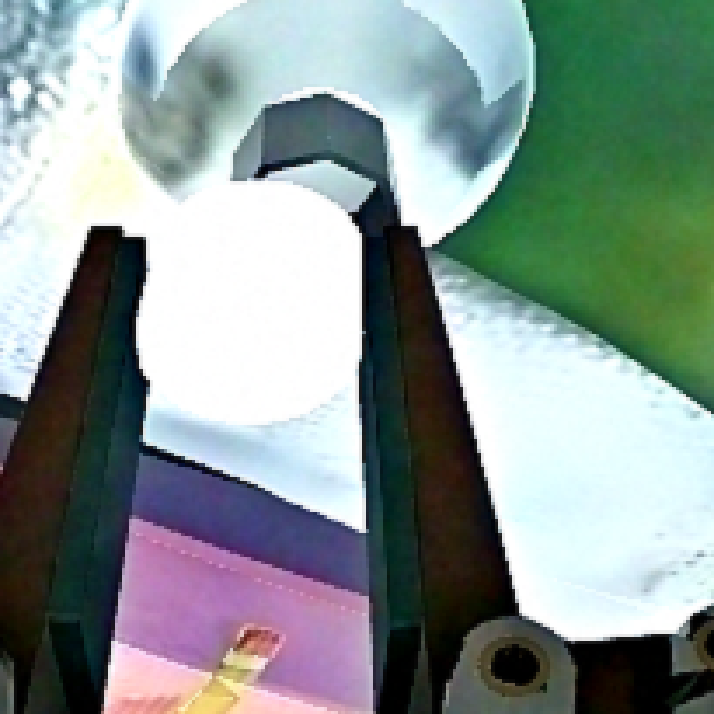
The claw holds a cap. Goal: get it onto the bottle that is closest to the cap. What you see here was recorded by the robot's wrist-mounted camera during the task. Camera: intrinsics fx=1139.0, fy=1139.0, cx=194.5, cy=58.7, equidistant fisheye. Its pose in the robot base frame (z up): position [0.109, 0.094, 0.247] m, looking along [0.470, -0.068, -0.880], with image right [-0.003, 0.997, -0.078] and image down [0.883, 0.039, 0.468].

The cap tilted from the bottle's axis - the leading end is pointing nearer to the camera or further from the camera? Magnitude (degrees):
nearer, 7°
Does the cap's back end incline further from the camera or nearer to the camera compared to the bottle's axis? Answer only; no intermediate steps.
further
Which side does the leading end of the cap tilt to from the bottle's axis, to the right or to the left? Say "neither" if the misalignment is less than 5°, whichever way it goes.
neither
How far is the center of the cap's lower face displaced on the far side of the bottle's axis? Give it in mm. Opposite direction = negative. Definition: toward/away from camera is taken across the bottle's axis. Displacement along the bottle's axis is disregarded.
4
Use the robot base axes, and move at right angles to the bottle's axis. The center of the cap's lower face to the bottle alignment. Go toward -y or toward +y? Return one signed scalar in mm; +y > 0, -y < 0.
7
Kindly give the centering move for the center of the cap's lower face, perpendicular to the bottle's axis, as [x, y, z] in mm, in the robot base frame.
[-4.3, 7.5, 0.0]
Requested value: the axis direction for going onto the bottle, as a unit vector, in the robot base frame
[0.00, 0.00, -1.00]
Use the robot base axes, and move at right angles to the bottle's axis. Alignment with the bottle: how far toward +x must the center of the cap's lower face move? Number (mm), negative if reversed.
-4
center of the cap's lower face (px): (259, 259)
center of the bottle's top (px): (317, 223)
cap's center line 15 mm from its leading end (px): (255, 343)
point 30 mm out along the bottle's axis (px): (319, 381)
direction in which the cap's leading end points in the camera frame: [0.07, -0.57, 0.82]
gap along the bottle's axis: 3 mm
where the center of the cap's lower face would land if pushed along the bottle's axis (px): (259, 247)
